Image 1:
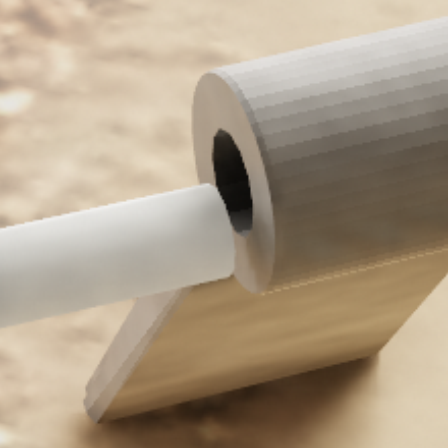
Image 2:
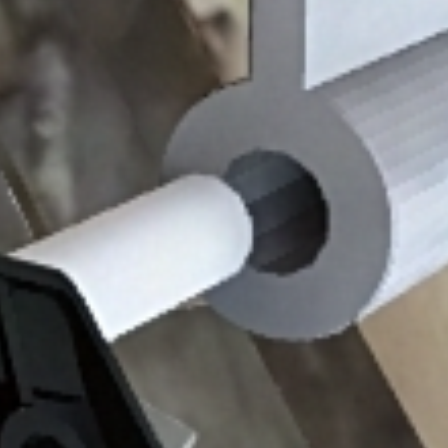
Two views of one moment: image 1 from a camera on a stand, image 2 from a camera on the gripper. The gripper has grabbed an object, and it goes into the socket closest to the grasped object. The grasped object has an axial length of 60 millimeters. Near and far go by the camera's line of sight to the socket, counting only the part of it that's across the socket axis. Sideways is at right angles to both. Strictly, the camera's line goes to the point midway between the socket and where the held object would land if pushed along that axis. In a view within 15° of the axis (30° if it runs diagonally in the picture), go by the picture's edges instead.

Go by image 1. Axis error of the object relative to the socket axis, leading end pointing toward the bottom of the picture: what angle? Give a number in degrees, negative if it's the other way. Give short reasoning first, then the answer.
Leading end at x=218, y=229
10 mm back along its center line: x=105, y=255
If it were straight, that would be at x=106, y=256
The difference has a component of 1.5 px toward the top of the picture
At about 12.09 px/mm, that's 1.5 / 12.09 = 0.1 mm
Its rear end leans asin(0.1 / 10) = 1° that way, so its leading end points toward the bottom of the picture
So: 1

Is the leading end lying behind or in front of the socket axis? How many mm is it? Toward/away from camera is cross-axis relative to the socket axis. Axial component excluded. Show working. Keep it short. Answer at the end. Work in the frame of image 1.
Image 1: leading end at x=218, y=229, socket at x=232, y=183
Image 2: leading end at x=203, y=227, socket at x=271, y=212
Let g be the gap along the axis, d the offset away from image 1's camera, and s the offset downward in image 1
s ≈ 3.6 mm
In image 1 it looks 2.0 mm out along the axis: 0.96 g + 0.3 d = 2.0
In image 2 it looks 4.8 mm out along the axis: 0.56 g - 0.62 d + 0.56 s = 4.8
Solving: g = 2.7 mm, d = -2.0 mm
So: In front, 2.0 mm

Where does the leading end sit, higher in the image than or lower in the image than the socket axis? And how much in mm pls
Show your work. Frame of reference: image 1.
Leading end at x=218, y=229, socket at x=232, y=183
Gap along the axis ≈ 2.7 mm
Pushed straight in, it lands at x=249, y=222
Its miss has a component of 42.5 px toward the bottom of the picture
Scale that way ≈ 11.93 px/mm
Offset = 42.5 / 11.93 = 3.6 mm
So: Lower, 3.6 mm
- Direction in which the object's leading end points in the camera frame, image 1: [0.93, -0.20, 0.31]
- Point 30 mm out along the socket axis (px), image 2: x=23, y=338
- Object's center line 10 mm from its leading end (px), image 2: x=128, y=264
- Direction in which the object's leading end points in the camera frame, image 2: [0.55, -0.24, 0.80]
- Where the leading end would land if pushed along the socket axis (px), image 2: x=223, y=217
